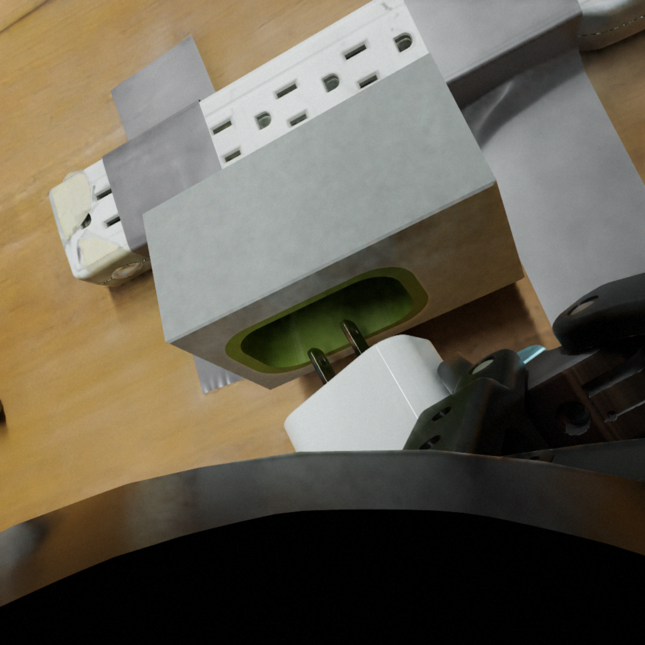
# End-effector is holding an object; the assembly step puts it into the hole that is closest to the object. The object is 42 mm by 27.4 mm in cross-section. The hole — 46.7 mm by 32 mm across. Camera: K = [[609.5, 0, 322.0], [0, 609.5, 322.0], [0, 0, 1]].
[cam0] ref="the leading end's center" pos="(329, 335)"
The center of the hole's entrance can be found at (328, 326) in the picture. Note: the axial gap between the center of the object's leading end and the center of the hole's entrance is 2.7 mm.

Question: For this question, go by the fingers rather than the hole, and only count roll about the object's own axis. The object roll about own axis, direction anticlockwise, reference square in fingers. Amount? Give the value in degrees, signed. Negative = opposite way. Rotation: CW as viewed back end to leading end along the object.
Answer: +17.0

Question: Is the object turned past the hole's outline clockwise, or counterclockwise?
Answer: counterclockwise

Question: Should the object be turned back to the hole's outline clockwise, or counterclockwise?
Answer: clockwise

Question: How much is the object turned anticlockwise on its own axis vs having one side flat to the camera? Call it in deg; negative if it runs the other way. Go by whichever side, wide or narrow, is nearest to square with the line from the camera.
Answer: +26.9

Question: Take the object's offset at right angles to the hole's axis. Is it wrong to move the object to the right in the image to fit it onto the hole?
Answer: No

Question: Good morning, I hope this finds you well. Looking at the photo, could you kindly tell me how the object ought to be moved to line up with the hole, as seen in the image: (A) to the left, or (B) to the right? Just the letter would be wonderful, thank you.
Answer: B

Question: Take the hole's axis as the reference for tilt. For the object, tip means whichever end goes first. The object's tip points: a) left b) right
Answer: a

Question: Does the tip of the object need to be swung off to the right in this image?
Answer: Yes.
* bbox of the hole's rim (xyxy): [241, 276, 414, 366]
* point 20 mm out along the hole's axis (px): (349, 392)
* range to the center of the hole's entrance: 16.7 cm
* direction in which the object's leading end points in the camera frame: [-0.44, -0.78, 0.44]
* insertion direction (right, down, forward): [-0.27, -0.86, 0.43]
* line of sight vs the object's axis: 65.1°
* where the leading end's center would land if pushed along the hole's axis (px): (326, 326)
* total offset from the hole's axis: 0.6 mm
